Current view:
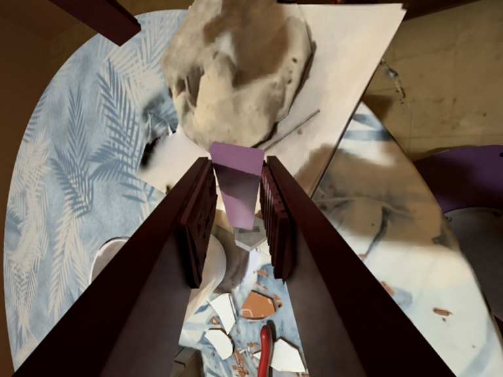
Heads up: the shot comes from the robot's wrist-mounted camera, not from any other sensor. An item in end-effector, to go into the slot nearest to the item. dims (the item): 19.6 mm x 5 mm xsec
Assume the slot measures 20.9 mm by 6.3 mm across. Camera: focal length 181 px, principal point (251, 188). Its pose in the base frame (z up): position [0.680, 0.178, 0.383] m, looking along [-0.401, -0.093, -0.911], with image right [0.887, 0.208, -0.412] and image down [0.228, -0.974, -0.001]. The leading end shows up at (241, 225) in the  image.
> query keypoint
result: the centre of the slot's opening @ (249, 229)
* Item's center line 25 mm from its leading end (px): (240, 216)
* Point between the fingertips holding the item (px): (238, 180)

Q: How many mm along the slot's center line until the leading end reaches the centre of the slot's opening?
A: Unclear from nearly end-on: about 15 to 34 mm. A look from the side would settle it.
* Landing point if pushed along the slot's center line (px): (241, 231)

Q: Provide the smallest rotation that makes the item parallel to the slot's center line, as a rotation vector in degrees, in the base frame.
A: [0, 0, 0]

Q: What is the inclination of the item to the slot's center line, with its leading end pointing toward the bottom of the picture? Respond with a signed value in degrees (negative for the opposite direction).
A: 0

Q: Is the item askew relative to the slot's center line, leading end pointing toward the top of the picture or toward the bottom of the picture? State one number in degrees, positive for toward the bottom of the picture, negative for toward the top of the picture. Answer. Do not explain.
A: 0

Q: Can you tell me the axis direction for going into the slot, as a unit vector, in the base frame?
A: [-0.29, -0.52, -0.81]

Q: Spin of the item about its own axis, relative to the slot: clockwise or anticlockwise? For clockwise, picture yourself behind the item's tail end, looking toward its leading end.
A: Clockwise

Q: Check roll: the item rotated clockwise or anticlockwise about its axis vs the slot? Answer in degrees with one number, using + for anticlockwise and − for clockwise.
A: -15

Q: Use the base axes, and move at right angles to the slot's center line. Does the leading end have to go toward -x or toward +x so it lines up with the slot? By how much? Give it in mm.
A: 6 mm +x

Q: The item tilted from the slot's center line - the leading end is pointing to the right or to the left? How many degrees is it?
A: 0°

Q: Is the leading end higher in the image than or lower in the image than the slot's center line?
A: Lower

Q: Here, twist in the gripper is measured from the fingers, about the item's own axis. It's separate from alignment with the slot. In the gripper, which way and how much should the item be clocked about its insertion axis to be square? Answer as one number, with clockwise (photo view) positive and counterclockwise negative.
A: -13°

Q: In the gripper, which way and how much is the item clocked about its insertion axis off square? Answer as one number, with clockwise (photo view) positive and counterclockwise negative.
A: 13°
